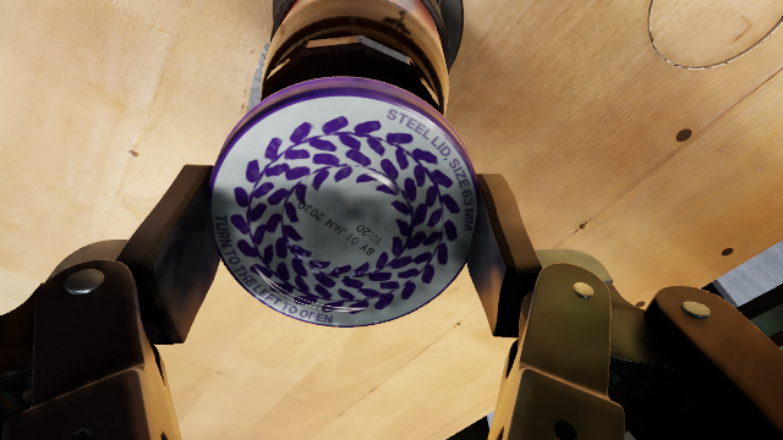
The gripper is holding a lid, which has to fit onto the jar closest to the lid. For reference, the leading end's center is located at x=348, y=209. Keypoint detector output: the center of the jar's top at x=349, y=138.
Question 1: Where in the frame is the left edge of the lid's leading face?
x=212, y=192

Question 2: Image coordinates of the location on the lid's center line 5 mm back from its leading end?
x=347, y=219

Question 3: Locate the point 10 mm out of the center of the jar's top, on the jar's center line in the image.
x=346, y=153

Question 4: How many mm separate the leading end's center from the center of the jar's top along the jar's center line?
37.1 mm

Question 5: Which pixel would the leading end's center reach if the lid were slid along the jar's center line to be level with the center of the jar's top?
x=357, y=140

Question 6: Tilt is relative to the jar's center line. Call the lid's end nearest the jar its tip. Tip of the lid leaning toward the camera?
No

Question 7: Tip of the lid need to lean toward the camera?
Yes

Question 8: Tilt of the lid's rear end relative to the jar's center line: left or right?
Right

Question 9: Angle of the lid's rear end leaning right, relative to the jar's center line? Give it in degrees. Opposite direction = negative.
2
